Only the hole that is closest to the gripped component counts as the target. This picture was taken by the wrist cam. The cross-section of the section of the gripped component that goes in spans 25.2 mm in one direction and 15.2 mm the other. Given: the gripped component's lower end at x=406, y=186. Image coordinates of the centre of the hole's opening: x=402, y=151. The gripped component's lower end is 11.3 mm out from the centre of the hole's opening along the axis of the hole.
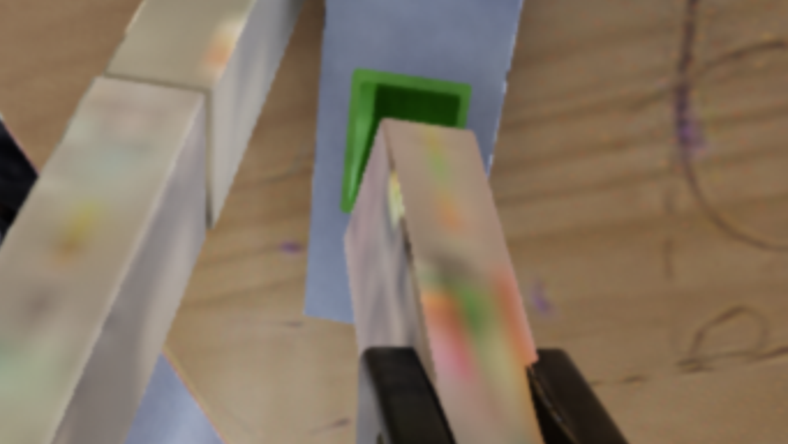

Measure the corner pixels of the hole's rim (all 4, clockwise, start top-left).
x=360, y=80, x=461, y=95, x=441, y=218, x=348, y=203
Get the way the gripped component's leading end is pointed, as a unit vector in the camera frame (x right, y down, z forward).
[0.00, -0.66, 0.75]
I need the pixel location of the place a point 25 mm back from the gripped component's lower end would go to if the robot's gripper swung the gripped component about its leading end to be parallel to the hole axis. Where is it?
x=381, y=292
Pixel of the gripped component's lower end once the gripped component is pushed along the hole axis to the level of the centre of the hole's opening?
x=416, y=143
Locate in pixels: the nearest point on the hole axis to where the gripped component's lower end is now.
x=391, y=194
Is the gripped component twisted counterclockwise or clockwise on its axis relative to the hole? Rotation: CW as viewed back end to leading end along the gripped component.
Clockwise
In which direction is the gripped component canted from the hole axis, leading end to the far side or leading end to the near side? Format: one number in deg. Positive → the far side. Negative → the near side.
+4.6
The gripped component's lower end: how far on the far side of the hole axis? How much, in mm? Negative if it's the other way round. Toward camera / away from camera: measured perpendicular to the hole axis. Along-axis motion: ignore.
-2.4
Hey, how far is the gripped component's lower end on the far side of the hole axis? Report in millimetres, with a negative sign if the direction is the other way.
-2.4
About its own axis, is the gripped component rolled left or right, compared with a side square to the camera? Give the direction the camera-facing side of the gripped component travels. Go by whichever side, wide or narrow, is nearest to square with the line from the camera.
Right
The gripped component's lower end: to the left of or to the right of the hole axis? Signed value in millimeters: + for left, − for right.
-2.0
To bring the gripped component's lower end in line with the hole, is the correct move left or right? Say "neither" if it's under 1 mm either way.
Left
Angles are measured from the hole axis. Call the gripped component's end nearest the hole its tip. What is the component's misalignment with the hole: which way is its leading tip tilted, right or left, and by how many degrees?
Left, 14.1 degrees
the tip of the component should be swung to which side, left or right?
right
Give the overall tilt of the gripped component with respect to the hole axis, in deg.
14.8
